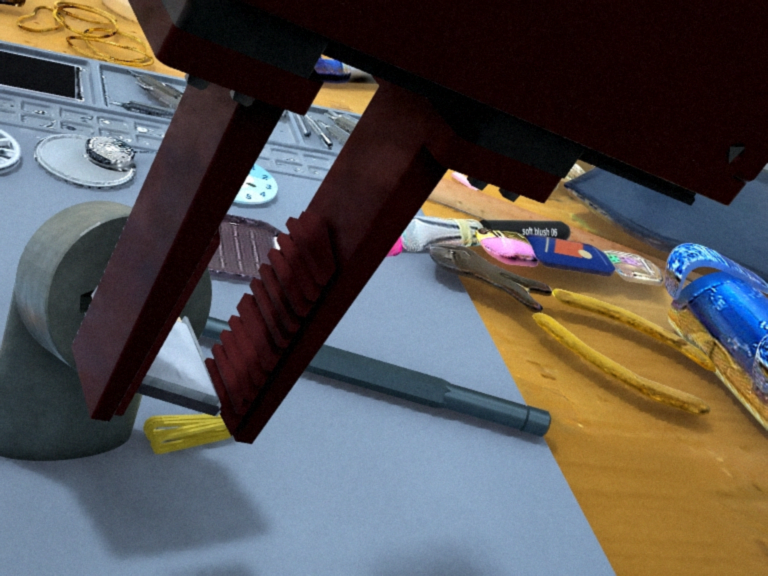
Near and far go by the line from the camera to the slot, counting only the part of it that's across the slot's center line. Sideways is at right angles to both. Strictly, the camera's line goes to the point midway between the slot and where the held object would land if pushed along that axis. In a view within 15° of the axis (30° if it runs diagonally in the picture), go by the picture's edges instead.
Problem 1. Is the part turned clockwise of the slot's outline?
Yes.

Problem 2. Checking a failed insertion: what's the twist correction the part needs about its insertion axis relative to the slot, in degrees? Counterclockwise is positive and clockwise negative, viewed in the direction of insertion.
20.7°

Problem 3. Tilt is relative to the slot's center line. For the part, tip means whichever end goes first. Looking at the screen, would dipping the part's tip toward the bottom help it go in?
Yes

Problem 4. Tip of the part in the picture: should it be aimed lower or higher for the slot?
lower

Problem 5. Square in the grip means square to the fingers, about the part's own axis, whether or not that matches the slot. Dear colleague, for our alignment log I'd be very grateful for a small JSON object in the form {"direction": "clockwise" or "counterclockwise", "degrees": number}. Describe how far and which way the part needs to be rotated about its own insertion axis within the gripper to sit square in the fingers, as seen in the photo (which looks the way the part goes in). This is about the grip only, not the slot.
{"direction": "counterclockwise", "degrees": 7.8}

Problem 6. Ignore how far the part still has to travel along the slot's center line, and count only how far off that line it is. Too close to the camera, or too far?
Too close.

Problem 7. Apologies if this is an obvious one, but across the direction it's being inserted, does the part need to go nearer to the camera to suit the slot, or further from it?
further

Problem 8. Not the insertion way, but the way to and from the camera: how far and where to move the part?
2 mm farther from the camera
